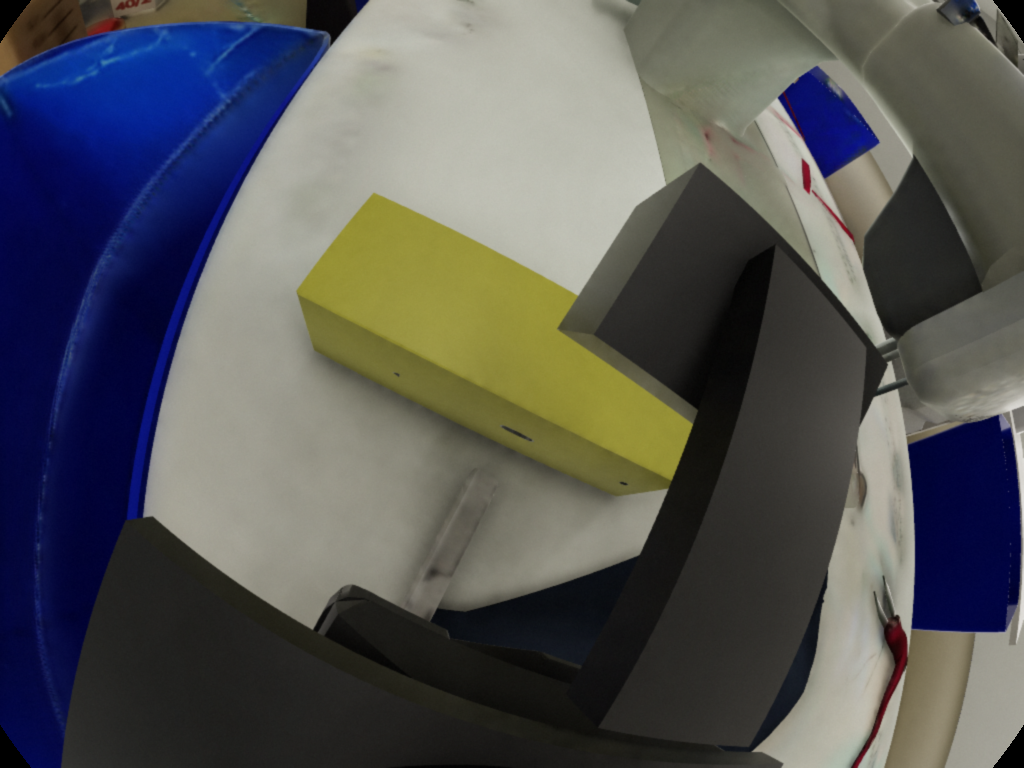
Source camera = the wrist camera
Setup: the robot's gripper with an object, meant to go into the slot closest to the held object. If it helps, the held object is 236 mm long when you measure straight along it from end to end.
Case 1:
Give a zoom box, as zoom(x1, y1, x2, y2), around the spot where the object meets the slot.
zoom(370, 380, 590, 600)
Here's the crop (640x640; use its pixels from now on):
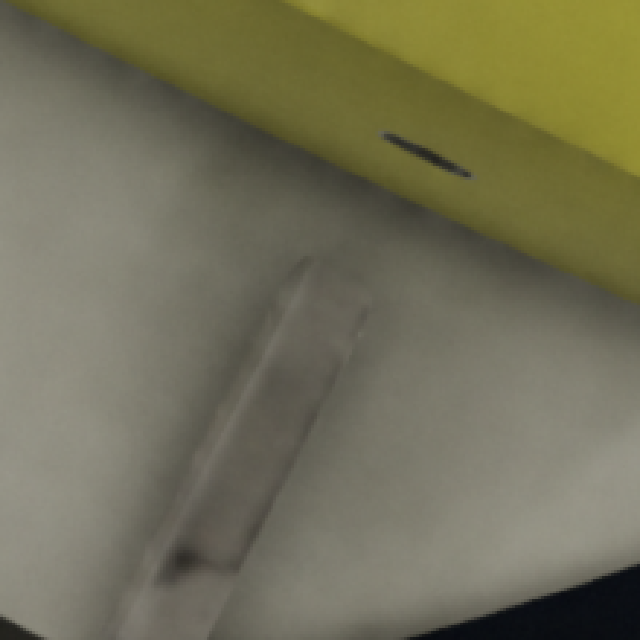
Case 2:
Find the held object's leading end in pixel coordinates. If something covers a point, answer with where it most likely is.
[339, 275]
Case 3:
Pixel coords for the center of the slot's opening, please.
[427, 155]
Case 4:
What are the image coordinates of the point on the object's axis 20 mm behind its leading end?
[268, 414]
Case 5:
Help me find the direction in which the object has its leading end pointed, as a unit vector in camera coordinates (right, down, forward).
[0.41, -0.78, 0.48]
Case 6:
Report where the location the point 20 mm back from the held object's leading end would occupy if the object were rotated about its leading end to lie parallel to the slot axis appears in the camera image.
[278, 421]
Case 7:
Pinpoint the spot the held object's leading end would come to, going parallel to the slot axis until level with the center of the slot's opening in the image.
[391, 148]
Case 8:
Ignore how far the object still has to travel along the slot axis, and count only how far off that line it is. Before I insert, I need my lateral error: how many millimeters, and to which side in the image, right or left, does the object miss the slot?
4.6 mm, left
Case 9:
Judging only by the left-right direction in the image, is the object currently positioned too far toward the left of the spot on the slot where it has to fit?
Yes
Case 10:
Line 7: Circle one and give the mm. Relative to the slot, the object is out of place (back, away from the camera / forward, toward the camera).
Back, away from the camera, 2.8 mm
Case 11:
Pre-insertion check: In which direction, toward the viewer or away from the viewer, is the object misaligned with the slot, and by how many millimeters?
Away from the viewer, 2.8 mm
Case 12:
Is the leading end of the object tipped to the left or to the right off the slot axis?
right
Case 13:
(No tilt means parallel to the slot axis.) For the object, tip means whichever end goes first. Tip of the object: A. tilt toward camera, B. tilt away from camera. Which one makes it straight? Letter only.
A
